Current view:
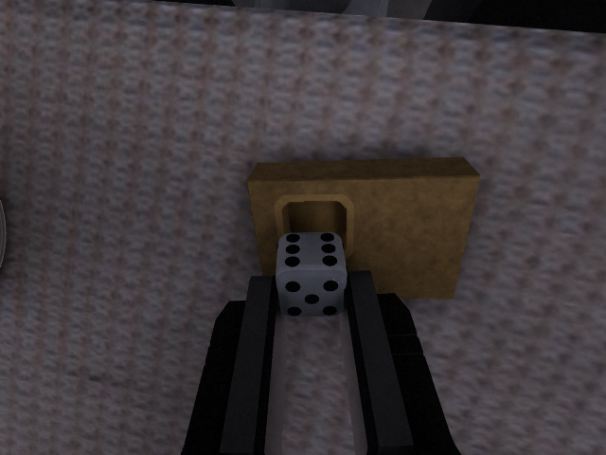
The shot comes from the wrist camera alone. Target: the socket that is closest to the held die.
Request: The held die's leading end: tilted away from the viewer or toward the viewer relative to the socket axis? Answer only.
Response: toward
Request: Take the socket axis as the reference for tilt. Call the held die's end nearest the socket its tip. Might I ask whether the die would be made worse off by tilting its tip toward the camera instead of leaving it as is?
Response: Yes
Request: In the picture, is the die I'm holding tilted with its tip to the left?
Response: Yes
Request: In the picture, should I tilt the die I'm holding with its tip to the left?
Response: No
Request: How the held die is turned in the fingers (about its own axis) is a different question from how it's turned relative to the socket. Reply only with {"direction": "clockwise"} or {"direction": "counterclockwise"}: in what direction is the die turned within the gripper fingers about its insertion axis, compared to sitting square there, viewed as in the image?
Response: {"direction": "clockwise"}
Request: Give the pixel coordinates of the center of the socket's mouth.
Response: [314, 229]
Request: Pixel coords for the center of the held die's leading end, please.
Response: [310, 252]
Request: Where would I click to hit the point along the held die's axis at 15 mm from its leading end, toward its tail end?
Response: [311, 298]
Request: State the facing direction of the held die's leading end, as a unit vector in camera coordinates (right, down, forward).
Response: [-0.01, -0.60, 0.80]
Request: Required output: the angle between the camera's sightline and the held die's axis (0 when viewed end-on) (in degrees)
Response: 41°
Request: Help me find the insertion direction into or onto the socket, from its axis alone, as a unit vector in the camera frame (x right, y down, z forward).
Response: [0.10, -0.52, 0.85]
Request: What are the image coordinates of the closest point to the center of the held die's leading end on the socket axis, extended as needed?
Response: [311, 252]
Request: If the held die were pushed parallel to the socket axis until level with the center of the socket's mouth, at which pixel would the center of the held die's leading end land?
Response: [313, 229]
